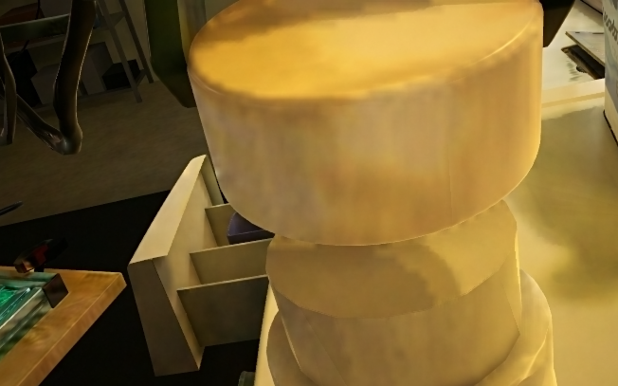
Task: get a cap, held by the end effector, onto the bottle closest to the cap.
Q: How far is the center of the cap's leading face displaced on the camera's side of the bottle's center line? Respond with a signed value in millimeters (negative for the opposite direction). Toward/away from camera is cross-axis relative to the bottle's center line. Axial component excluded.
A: 4.7
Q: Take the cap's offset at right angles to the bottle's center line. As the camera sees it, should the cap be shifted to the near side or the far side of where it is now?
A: the far side
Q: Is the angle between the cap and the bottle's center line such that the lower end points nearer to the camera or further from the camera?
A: Further
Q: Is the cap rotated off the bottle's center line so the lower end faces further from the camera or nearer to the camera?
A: Further
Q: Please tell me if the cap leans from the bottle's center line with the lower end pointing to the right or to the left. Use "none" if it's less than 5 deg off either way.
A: none
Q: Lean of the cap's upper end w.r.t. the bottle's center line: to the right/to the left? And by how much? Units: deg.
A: Right, 2.4 deg
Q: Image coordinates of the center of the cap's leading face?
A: (373, 146)
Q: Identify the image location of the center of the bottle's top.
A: (386, 234)
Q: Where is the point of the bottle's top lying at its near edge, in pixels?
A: (401, 316)
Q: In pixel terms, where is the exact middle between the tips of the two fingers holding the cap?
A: (365, 85)
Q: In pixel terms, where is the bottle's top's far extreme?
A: (375, 176)
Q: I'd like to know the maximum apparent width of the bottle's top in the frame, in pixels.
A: 254 px
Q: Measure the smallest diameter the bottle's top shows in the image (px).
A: 139 px
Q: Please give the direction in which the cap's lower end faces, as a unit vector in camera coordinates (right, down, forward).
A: [0.17, 0.77, 0.62]
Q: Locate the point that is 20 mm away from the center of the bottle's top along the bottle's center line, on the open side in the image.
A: (371, 154)
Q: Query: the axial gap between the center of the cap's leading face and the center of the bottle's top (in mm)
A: 23.8 mm
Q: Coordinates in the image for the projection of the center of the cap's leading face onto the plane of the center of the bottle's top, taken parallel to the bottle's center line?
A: (391, 245)
